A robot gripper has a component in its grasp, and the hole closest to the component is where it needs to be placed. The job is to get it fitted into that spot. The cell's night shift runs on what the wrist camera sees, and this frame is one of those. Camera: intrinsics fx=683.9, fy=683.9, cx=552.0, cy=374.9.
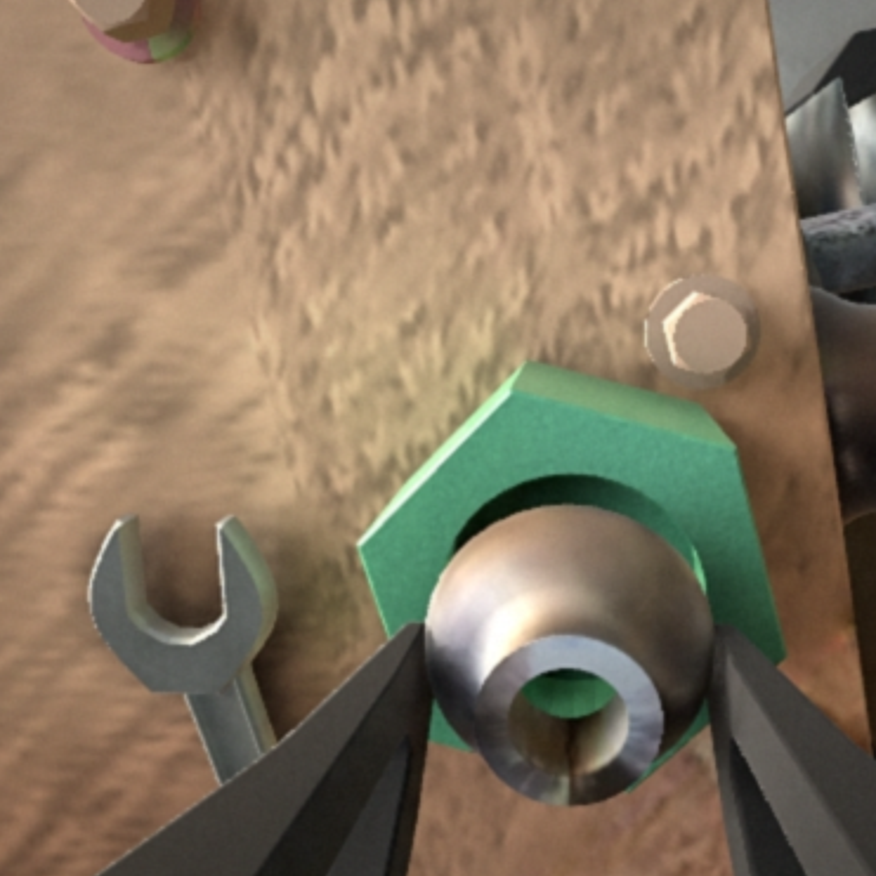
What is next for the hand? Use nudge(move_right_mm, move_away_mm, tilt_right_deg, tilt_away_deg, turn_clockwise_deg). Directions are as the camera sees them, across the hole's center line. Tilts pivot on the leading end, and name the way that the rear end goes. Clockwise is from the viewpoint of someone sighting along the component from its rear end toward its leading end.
nudge(0.3, 0.6, -1, -1, 0)
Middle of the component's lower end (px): [568, 633]
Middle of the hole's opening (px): [572, 601]
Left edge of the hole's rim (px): [439, 595]
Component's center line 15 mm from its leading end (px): [568, 695]
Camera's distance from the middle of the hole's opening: 12.1 cm
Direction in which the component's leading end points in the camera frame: [0.03, -0.17, 0.98]
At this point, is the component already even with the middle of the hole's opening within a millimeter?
No
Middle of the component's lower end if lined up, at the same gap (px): [571, 636]
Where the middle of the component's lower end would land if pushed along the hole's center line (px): [570, 598]
